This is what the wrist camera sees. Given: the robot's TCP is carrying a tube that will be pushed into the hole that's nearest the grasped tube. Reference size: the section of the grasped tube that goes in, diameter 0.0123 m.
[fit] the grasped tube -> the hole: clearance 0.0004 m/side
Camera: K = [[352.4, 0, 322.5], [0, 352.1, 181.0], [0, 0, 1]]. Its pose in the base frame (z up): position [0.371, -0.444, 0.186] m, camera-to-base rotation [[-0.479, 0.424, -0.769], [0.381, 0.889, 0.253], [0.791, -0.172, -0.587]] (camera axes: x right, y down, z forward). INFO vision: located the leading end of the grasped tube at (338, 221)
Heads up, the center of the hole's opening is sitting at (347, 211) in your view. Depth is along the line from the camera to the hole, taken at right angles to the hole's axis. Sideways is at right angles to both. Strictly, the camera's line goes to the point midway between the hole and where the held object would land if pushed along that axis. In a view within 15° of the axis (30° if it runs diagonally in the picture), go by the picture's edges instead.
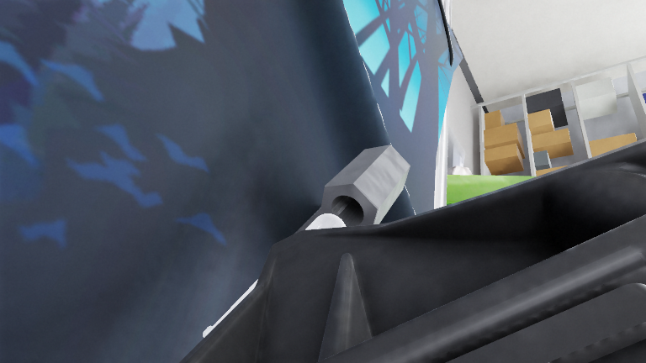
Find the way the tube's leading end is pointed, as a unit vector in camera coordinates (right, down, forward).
[0.59, -0.57, 0.58]
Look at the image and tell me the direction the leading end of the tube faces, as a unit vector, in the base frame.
[-0.97, -0.13, 0.22]
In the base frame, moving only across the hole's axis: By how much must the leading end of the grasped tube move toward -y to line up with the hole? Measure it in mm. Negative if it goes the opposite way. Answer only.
-0.6
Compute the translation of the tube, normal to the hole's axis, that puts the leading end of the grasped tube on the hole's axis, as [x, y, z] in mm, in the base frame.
[0.0, 0.6, -0.8]
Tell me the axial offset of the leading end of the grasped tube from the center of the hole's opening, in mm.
8.5
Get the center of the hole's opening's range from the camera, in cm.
13.0 cm
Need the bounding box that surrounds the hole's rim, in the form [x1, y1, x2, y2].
[331, 195, 363, 226]
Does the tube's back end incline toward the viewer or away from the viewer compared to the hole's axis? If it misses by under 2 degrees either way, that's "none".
away
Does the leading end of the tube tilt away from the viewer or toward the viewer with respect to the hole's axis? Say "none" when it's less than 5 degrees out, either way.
toward
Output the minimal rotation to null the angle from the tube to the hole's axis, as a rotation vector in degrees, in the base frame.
[0, -13, -8]
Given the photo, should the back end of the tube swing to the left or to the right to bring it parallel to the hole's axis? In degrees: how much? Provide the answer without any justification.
1 degree right
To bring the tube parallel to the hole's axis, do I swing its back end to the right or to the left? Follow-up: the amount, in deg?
1 degree right
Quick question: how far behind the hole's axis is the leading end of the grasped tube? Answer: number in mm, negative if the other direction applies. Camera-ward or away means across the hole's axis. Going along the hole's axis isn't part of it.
-1.1
